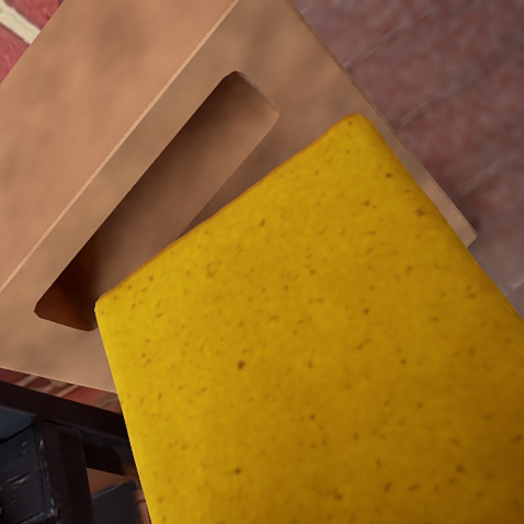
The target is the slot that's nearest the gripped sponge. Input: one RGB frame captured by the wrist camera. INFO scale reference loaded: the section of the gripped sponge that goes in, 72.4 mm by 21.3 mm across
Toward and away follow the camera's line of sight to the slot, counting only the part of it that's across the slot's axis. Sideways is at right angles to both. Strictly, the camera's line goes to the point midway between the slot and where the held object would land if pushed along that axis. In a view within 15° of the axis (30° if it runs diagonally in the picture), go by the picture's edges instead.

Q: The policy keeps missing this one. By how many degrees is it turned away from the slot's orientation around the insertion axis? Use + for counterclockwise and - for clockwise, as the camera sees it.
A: -5.1°

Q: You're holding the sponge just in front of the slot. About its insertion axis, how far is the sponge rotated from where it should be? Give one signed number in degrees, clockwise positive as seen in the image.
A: +5.1°

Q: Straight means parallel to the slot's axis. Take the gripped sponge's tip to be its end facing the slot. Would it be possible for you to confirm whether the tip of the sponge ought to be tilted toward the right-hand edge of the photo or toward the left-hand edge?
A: It ought to be tilted toward the left-hand edge.

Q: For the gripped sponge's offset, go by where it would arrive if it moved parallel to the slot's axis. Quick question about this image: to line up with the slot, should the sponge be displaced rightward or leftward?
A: It should be displaced leftward.

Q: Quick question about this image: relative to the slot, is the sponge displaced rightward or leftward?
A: It's displaced rightward.
